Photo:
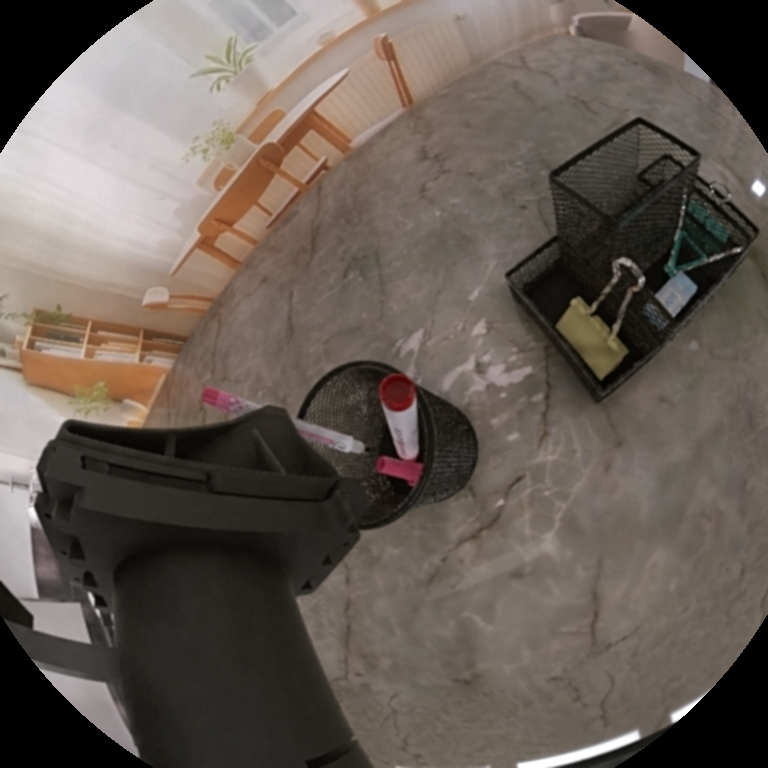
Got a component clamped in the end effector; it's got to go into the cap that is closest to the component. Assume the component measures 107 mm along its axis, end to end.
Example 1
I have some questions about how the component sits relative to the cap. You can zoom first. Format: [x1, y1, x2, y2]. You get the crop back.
[320, 410, 420, 510]
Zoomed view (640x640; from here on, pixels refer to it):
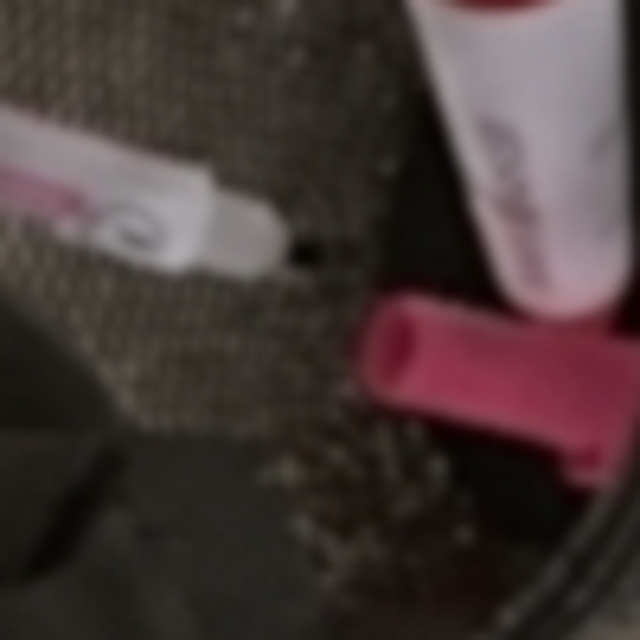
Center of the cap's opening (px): x=388, y=346
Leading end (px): x=324, y=262
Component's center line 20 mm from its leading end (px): x=143, y=207
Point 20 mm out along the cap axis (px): x=214, y=301
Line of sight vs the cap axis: 60 degrees
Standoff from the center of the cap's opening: 9.4 mm
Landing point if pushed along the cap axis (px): x=404, y=284

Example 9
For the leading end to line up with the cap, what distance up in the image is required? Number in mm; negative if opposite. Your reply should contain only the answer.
-6.5

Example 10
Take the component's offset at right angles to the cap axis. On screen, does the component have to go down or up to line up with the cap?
Down

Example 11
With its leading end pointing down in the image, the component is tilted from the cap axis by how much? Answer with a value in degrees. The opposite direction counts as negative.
+1

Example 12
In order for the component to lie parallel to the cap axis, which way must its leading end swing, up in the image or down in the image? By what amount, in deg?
1 degree up
